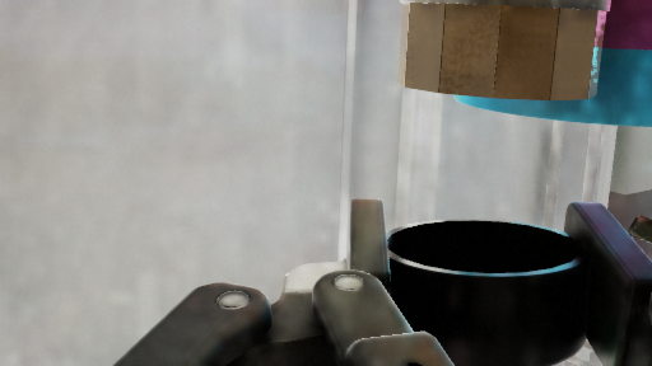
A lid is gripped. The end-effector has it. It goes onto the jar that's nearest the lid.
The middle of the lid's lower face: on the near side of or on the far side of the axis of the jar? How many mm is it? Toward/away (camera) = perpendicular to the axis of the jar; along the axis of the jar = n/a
Hard to tell from this view: probably between 1.0 mm to the near side and 10.0 mm to the far side. A closer look or another angle would help.

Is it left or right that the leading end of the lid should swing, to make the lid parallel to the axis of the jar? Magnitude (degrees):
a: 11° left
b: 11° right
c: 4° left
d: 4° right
d

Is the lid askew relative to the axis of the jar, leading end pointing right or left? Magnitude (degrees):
4° left

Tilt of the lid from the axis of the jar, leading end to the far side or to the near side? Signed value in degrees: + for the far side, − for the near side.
1

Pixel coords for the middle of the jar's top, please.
x=495, y=89

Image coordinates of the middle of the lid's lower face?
x=481, y=243

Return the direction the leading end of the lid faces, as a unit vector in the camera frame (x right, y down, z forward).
[-0.02, -0.98, -0.20]

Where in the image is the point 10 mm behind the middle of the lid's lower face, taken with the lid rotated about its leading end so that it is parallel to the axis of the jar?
x=476, y=288

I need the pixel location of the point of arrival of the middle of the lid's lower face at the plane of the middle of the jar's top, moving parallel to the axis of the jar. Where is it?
x=496, y=88
